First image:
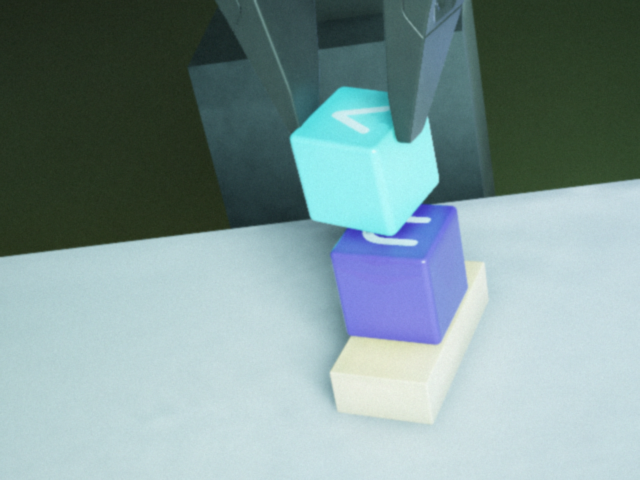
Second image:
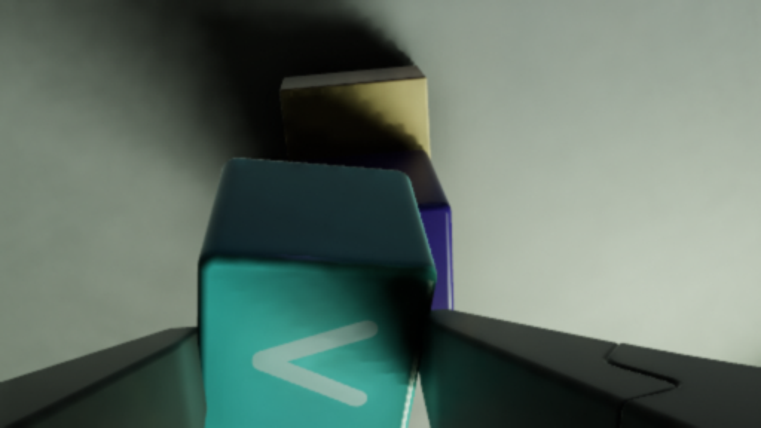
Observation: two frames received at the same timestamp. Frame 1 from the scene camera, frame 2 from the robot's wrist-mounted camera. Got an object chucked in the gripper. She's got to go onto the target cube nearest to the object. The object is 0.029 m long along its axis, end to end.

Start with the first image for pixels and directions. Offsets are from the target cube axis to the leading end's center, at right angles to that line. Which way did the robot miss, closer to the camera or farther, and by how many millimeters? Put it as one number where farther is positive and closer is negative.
+13.8 mm
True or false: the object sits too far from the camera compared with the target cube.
True
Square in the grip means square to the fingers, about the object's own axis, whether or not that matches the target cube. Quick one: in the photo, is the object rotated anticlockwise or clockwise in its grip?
It's rotated clockwise in its grip.
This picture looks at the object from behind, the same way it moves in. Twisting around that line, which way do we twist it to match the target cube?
Counterclockwise.
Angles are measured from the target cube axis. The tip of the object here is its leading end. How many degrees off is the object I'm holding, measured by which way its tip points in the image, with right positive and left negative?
1.5°
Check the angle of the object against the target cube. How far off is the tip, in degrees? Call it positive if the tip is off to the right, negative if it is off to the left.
+1.5°
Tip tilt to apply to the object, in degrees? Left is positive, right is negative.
+1.5°
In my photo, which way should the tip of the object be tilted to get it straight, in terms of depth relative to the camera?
Toward the camera
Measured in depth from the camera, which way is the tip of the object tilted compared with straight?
Away from the camera
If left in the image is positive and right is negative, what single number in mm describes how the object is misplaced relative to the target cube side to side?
+3.7 mm
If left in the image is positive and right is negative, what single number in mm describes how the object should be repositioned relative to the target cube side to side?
-3.7 mm
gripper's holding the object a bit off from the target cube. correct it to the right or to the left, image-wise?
to the right
